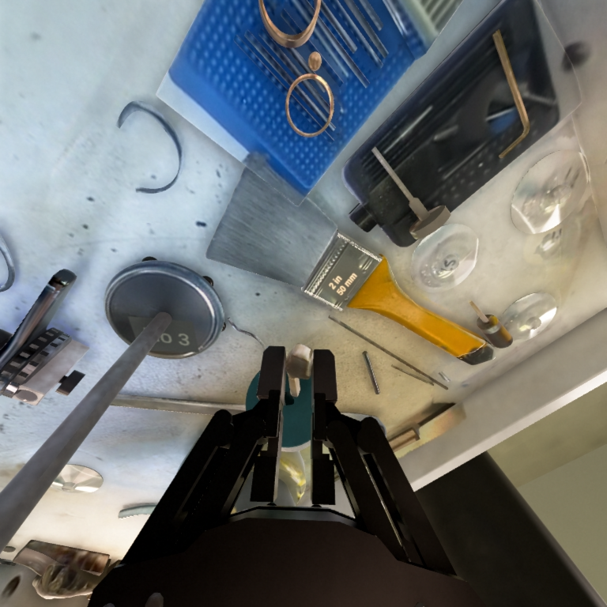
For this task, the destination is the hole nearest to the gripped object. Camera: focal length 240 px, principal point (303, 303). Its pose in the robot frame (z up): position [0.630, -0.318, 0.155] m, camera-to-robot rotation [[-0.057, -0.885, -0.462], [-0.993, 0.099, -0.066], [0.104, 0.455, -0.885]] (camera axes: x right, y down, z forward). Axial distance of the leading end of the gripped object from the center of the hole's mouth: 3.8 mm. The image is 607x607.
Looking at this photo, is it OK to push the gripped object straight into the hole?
Not yet. Turn the gripped object 24° anticlockwise, as seen from its back end. Shift the gripped object 4.5 mm to the left and 2.6 mm toward the bottom of the picture. Then slide it straight in.

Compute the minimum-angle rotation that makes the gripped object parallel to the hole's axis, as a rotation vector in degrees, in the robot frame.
[0, 1, 0]

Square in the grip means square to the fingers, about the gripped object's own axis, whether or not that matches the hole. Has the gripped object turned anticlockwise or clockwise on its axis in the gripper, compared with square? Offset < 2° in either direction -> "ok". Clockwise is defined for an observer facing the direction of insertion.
clockwise

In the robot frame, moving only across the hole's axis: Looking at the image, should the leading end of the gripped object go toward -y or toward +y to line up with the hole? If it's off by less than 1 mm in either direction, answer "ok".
+y

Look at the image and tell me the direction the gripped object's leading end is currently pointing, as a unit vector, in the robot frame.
[-0.88, 0.00, -0.48]
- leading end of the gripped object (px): (295, 392)
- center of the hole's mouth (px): (288, 398)
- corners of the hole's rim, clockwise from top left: (281, 392), (293, 390), (294, 404), (282, 405)
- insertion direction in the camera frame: [0.00, 0.57, 0.82]
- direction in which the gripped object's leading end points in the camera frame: [0.00, 0.56, 0.83]
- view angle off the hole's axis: 14°
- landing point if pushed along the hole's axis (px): (295, 393)
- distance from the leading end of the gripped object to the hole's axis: 5.2 mm
